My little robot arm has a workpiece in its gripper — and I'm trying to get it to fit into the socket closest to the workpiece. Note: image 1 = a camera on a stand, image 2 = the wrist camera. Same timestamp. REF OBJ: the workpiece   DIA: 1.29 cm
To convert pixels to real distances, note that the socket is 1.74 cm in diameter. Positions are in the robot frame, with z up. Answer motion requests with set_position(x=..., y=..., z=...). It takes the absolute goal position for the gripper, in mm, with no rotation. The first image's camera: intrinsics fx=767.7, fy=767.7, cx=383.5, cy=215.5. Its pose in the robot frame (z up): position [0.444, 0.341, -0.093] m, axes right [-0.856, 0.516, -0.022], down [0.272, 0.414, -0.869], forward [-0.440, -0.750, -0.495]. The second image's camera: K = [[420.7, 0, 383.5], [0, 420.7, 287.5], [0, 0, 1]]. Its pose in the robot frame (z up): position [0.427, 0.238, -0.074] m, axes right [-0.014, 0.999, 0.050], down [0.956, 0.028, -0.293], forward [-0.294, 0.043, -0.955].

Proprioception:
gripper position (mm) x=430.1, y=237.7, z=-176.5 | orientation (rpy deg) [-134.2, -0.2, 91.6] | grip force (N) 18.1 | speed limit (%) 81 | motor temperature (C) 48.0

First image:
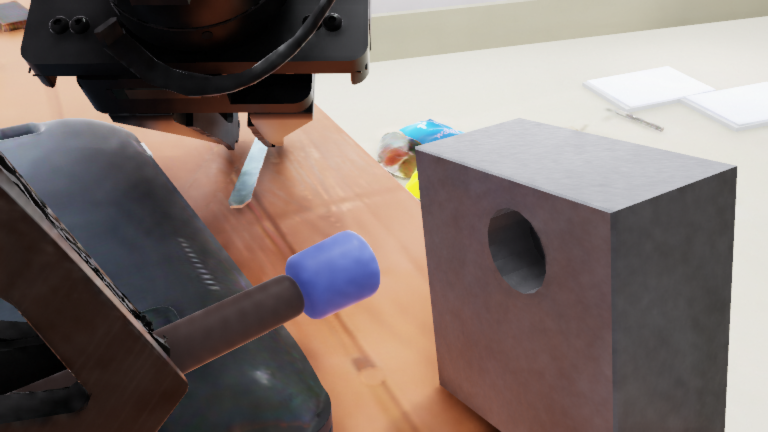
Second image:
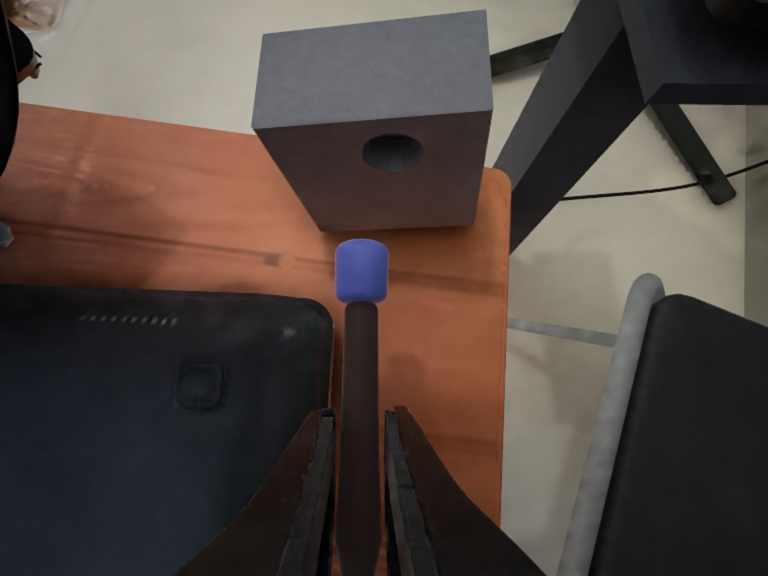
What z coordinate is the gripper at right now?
-176.5
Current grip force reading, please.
18.1 N
